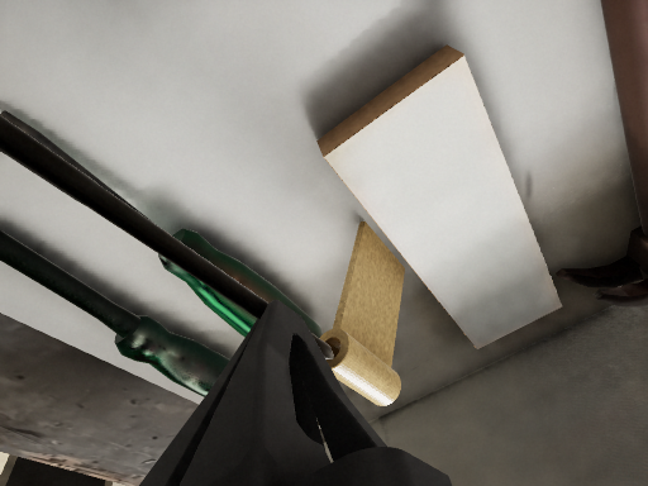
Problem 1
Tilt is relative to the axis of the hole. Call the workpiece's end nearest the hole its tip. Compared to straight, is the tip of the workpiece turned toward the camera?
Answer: Yes
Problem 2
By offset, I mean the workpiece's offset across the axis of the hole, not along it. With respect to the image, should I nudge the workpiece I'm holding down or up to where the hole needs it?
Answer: up
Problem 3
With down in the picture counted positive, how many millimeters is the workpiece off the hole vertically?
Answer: 2.6 mm
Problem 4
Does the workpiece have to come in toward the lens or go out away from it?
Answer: out
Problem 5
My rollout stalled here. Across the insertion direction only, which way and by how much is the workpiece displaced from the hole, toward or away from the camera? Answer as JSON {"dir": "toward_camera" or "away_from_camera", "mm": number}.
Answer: {"dir": "toward_camera", "mm": 4.6}
